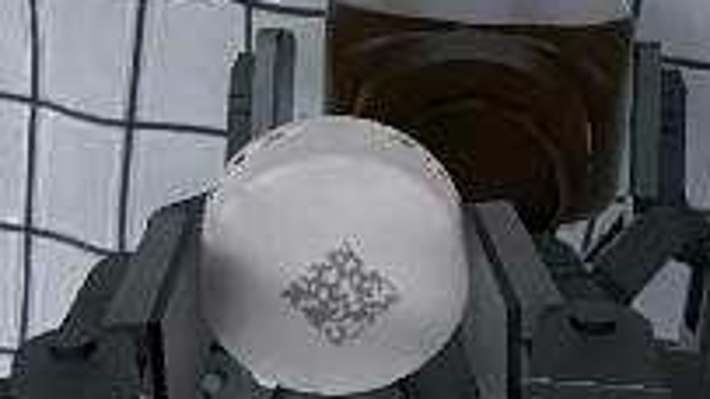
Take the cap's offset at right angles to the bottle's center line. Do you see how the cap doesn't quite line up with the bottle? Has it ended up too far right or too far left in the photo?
It's ended up too far left.
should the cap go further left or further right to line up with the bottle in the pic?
further right
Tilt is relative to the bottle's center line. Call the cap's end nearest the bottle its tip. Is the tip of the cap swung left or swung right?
It's swung left.
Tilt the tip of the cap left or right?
Right
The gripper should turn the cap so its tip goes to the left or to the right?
So the tip goes to the right.
